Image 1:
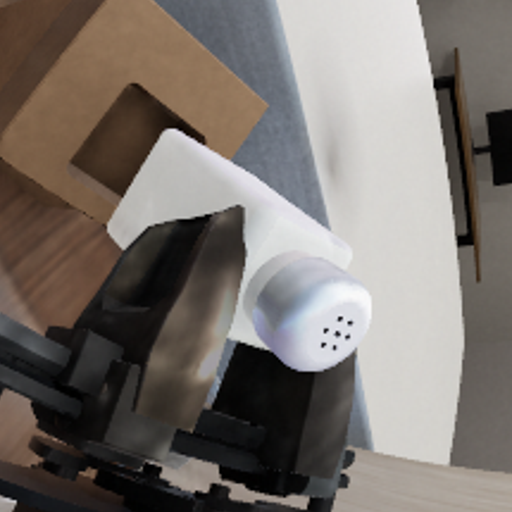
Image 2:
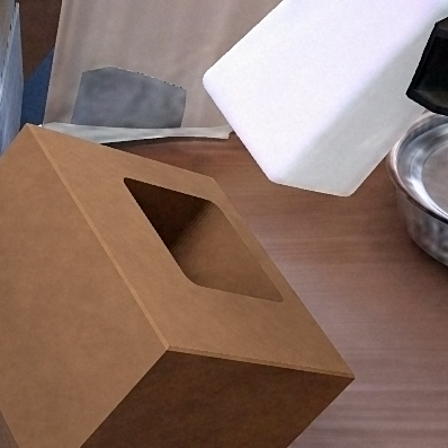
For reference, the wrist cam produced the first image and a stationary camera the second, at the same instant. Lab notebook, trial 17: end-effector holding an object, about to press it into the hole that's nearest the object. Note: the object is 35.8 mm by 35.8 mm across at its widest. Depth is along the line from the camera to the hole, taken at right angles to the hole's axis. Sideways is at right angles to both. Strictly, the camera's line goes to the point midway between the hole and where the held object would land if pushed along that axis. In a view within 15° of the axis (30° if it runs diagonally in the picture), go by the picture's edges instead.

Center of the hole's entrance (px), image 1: (139, 155)
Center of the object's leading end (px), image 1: (181, 202)
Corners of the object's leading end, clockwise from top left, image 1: (165, 124), (253, 177), (196, 270), (102, 227)
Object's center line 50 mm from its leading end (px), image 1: (266, 276)
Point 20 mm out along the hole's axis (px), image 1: (161, 174)
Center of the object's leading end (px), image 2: (272, 142)
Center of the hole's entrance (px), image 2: (204, 240)
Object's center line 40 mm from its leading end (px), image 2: (386, 23)
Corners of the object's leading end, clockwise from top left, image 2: (194, 80), (274, 103), (347, 202), (269, 185)
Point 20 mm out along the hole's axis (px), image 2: (254, 182)
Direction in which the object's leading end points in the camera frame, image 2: [-0.61, 0.66, 0.44]
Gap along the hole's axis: 28.9 mm
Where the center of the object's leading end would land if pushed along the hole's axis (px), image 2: (200, 225)
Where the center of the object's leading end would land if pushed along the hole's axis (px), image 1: (147, 171)
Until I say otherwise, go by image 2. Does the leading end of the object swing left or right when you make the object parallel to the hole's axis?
Right
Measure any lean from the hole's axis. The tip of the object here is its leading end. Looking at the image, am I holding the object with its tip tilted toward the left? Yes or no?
Yes
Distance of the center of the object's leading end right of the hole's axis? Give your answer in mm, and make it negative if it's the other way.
-3.1
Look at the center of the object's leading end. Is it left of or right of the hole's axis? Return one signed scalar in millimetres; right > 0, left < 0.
-3.1
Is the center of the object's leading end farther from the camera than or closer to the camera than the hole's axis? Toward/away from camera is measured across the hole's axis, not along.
Farther
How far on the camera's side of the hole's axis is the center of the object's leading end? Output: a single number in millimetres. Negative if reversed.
-6.0
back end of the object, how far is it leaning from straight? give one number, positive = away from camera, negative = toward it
-2°
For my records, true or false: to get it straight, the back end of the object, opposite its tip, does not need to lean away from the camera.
False
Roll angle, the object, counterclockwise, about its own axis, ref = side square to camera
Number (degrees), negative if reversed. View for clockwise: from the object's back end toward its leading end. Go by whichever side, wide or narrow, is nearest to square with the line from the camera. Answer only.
-30
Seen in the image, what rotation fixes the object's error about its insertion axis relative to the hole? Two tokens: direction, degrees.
clockwise 6
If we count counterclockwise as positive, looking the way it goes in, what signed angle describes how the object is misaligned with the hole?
6°
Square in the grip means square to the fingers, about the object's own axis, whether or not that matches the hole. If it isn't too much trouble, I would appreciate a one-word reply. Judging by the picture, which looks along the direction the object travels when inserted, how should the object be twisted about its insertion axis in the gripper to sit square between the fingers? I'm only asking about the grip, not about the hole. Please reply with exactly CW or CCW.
CW
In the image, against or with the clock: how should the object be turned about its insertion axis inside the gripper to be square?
with the clock
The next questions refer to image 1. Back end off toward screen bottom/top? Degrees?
Toward screen top, 2°
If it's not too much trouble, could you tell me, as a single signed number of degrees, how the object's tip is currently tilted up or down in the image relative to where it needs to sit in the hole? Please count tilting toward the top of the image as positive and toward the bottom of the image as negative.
-2°
